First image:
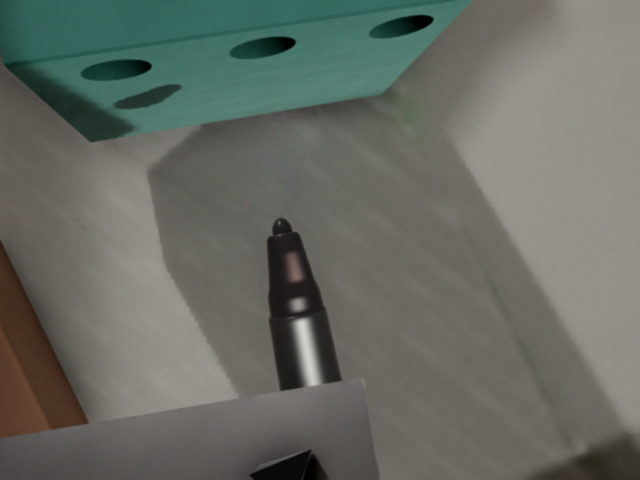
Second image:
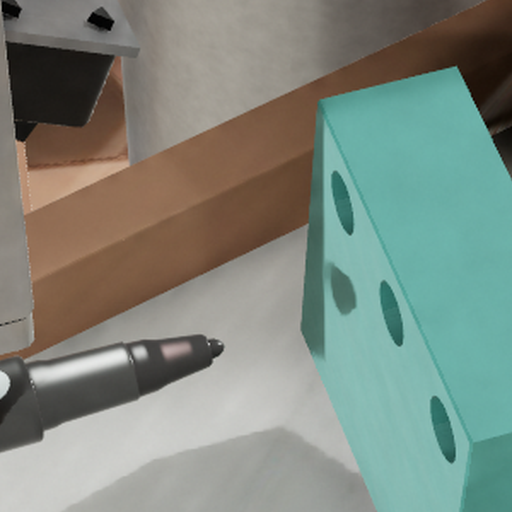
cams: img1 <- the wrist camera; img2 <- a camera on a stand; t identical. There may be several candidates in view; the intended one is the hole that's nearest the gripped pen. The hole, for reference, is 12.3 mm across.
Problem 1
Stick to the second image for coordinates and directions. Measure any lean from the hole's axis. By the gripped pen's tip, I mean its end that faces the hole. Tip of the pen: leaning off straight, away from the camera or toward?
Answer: Toward
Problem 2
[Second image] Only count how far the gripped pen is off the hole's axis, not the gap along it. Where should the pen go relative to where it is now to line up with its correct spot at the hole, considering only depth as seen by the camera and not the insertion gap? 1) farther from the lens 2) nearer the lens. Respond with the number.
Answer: 2
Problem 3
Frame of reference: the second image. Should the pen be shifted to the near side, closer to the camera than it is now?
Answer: Yes
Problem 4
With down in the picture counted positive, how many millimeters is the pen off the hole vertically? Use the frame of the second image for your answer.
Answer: -2.0 mm
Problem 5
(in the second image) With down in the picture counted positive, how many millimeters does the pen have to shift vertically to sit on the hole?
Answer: 2.0 mm
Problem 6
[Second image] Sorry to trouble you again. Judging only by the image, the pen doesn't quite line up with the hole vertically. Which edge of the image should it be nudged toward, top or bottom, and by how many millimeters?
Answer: Bottom, 2.0 mm
